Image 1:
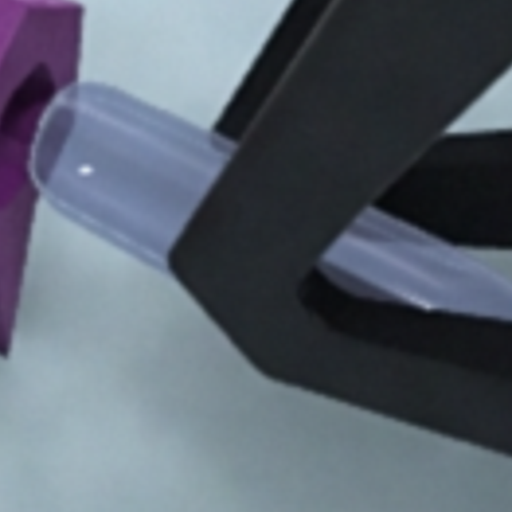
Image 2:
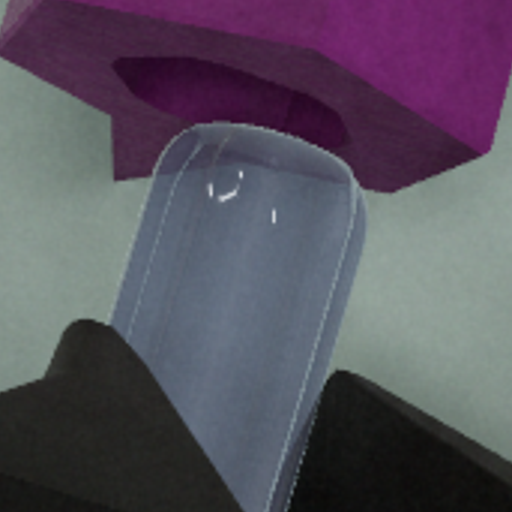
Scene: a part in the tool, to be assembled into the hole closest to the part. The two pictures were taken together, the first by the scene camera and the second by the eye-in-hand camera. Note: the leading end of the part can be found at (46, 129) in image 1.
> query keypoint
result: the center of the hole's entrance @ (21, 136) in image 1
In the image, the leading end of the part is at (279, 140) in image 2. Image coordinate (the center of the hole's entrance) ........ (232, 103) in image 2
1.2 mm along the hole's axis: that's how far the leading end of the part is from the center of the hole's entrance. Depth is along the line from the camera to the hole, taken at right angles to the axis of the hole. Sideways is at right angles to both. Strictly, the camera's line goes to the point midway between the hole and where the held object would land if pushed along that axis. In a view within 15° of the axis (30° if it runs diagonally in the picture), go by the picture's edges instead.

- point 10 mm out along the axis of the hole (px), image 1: (96, 174)
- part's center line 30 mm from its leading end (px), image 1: (298, 259)
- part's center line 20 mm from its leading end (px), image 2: (211, 369)
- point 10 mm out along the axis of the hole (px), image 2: (199, 218)
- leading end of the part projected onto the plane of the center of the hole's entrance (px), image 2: (282, 127)
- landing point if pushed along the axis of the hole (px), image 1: (38, 125)
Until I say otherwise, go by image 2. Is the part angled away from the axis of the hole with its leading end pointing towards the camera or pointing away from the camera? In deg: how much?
towards, 1°
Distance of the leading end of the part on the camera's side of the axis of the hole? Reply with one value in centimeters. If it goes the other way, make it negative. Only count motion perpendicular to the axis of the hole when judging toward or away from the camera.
-0.3
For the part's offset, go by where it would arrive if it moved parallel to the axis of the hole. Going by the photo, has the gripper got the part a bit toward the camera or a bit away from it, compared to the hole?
A bit away from the camera, 3 mm.
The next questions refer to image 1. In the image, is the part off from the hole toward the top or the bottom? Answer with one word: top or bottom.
top
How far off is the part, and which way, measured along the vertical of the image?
2 mm toward the top
